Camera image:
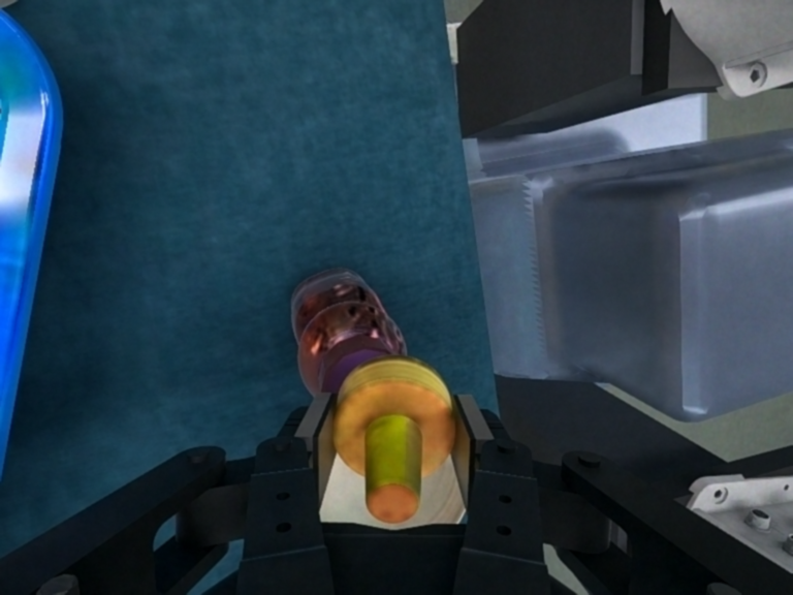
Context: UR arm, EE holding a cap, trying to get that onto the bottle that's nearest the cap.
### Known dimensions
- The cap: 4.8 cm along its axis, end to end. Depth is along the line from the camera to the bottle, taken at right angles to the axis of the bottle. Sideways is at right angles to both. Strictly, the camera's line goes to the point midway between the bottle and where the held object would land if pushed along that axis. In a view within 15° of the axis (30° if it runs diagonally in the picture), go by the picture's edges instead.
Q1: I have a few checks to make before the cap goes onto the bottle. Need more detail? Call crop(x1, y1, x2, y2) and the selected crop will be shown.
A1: crop(260, 270, 530, 540)
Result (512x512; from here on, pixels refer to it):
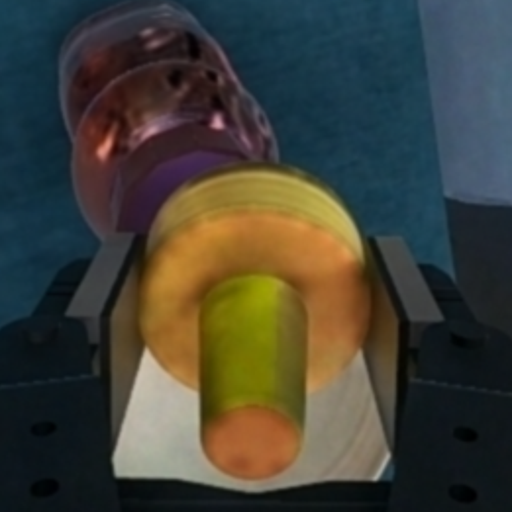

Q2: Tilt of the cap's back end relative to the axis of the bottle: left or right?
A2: left

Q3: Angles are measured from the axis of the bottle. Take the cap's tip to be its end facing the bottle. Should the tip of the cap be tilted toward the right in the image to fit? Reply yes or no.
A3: no

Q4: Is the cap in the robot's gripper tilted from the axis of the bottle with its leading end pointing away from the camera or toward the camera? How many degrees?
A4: toward, 2°

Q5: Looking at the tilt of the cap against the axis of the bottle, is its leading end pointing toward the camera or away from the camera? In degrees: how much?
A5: toward, 2°

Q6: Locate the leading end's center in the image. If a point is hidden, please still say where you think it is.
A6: (254, 252)

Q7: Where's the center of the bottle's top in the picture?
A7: (200, 224)

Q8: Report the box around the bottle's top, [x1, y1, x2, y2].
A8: [116, 145, 280, 302]

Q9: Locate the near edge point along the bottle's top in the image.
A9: (166, 153)

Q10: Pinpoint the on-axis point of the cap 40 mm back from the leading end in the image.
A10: (252, 404)

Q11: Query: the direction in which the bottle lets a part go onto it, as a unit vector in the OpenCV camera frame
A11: [-0.23, -0.20, 0.95]

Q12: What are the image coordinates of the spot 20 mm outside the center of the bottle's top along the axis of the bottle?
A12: (218, 267)

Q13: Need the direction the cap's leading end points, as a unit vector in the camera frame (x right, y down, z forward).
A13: [0.00, -0.34, 0.94]

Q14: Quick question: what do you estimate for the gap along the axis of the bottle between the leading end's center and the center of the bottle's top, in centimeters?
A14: 1.57 cm

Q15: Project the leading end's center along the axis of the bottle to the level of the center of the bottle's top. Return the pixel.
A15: (237, 220)
